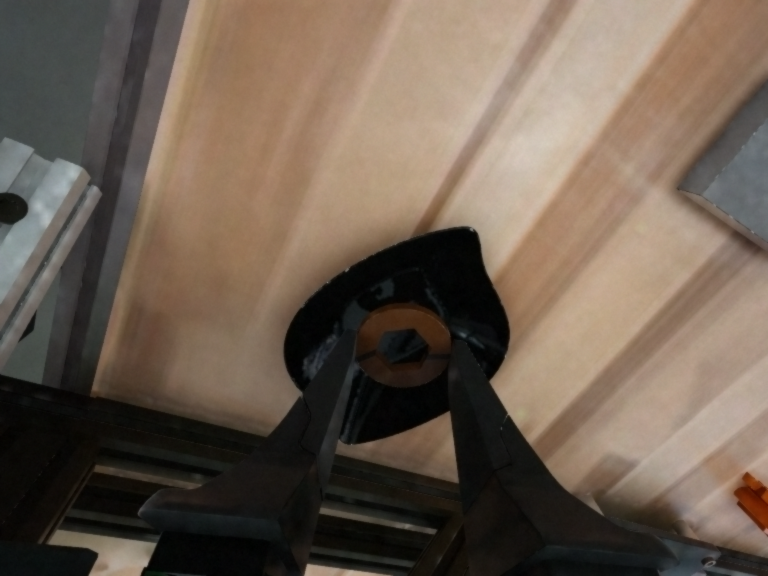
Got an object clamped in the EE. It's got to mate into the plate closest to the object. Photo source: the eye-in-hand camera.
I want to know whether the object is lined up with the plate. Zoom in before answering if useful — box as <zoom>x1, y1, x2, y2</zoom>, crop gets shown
<zoom>180, 80, 610, 510</zoom>
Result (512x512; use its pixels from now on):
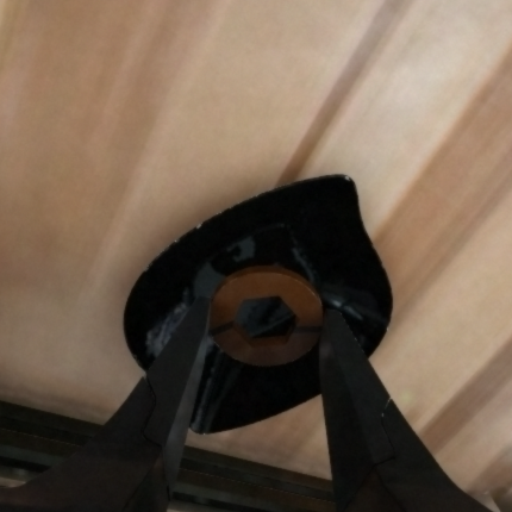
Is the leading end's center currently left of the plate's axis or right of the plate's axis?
right
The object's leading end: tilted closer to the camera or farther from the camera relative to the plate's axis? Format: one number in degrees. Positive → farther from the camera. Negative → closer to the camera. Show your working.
Leading end at (265, 313)
10 mm back along its center line: (264, 333)
If it were straight, that would be at (270, 333)
The difference has a component of 1.0 px closer to the camera
At about 2.53 px/mm, that's 1.0 / 2.53 = 0.4 mm
Its tail end leans asin(0.4 / 10) = 2° that way, so its leading end points farther from the camera
=> 2
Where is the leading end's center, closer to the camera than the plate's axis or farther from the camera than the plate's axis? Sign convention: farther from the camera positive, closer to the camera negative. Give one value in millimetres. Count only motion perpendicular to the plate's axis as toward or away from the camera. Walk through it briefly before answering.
Leading end at (265, 313), plate at (262, 323)
Gap along the axis ≈ 3.4 mm
Pushed straight in, it lands at (263, 307)
Its miss has a component of 15.7 px closer to the camera
Scale that way ≈ 2.36 px/mm
Offset = 15.7 / 2.36 = 6.7 mm
=> -6.7
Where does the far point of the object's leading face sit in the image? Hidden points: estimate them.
(275, 356)
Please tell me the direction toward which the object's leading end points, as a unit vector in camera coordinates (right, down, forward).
[0.05, -0.47, 0.88]
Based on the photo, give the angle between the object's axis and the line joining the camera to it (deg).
37 degrees
